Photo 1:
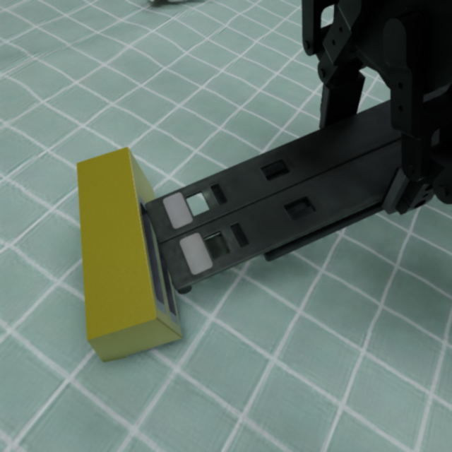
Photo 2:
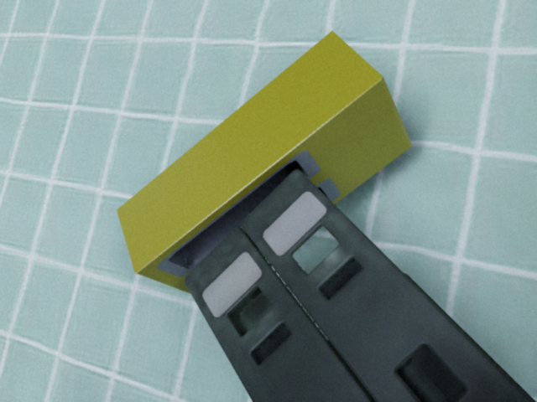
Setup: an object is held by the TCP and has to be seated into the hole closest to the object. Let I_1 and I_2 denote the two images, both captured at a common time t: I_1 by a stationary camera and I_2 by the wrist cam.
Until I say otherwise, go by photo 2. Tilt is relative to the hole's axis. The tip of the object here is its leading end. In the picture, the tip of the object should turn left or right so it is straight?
right
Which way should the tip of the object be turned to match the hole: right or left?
Right
